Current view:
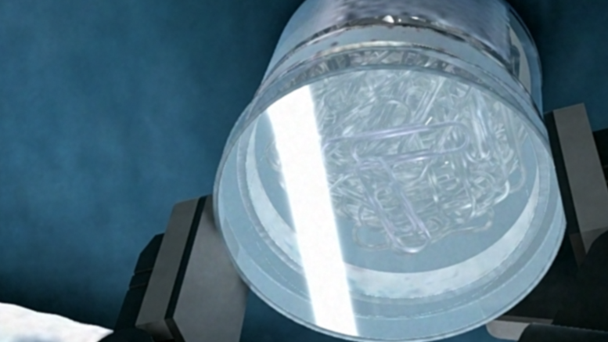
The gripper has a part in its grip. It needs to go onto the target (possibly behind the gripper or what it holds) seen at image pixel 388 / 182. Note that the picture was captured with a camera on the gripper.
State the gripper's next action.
Tilt the part's back end 5.3° left and 3.0° toward the camera, pivoting on its leading end. Then slide it straight on.
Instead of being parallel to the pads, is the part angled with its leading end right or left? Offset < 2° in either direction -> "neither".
neither
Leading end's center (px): [386, 193]
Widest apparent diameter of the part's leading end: 341 px
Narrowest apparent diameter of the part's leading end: 272 px
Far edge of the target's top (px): [368, 303]
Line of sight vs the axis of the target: 32.7°
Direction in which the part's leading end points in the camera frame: [0.12, -0.55, 0.83]
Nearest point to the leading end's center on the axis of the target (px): [386, 193]
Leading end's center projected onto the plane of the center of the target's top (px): [388, 182]
